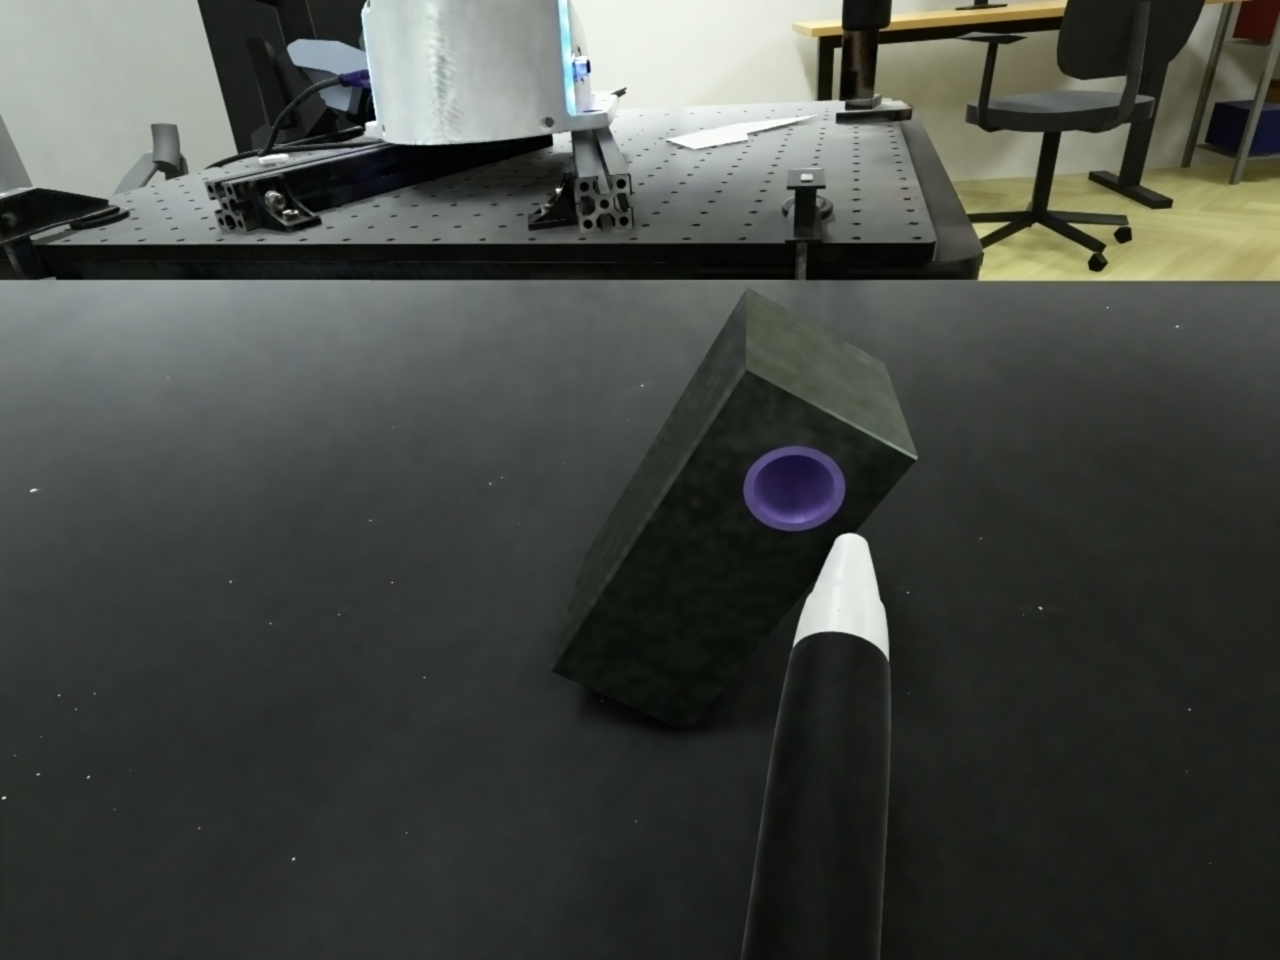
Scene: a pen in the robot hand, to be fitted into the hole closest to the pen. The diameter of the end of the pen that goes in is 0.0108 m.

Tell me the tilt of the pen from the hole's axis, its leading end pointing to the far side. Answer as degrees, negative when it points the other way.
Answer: -7
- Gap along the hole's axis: 14.4 mm
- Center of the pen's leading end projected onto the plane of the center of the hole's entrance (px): (840, 483)
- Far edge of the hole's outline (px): (798, 522)
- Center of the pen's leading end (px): (851, 543)
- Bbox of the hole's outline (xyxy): [753, 455, 835, 523]
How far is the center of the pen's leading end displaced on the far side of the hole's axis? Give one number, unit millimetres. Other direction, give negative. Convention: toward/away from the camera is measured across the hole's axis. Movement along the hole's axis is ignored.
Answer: -0.1
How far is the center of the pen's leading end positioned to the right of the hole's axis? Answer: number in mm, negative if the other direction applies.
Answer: +6.5
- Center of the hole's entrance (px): (793, 490)
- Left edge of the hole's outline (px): (753, 494)
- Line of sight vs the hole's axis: 32°
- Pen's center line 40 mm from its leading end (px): (819, 855)
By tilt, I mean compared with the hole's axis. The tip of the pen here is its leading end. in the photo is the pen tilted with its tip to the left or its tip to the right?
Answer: right
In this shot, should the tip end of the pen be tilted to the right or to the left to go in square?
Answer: It should be tilted to the left.
